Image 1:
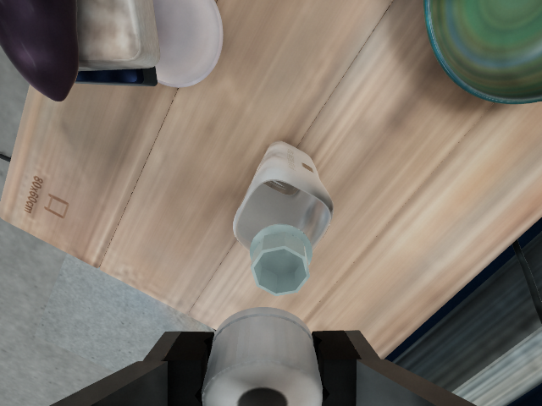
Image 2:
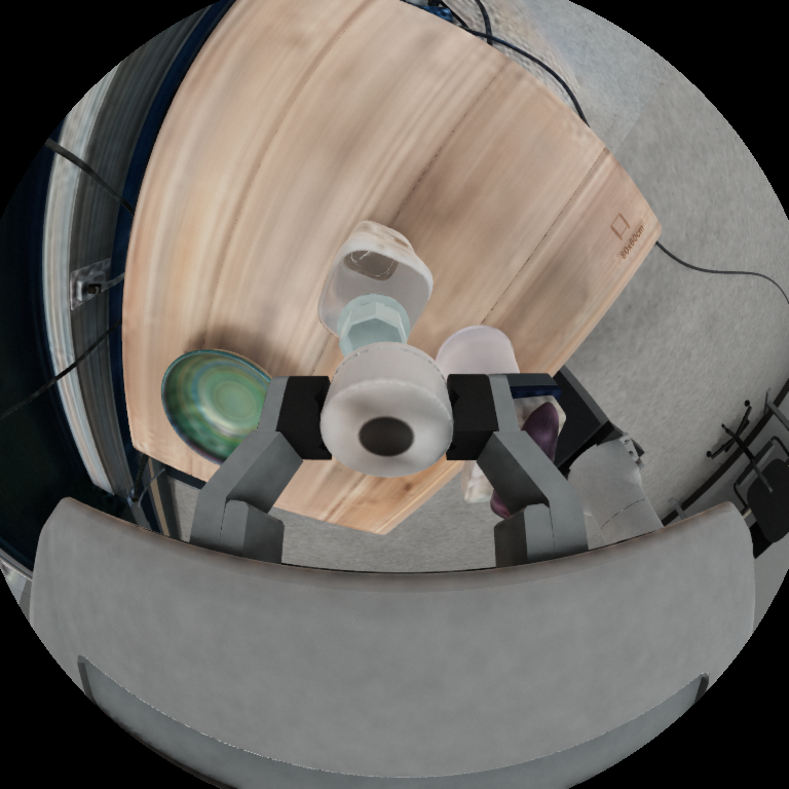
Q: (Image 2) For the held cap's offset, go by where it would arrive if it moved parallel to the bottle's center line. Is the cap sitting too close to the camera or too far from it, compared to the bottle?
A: Too close
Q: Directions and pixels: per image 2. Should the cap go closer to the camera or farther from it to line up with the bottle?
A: Farther
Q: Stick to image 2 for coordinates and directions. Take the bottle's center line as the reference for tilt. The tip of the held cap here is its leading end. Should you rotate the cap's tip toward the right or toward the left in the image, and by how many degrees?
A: Toward the left, 4°
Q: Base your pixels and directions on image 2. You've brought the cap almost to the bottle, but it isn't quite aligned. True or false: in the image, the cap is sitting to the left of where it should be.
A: False
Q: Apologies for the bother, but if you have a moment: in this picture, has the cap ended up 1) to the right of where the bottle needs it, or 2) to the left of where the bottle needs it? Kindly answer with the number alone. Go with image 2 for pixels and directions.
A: 1
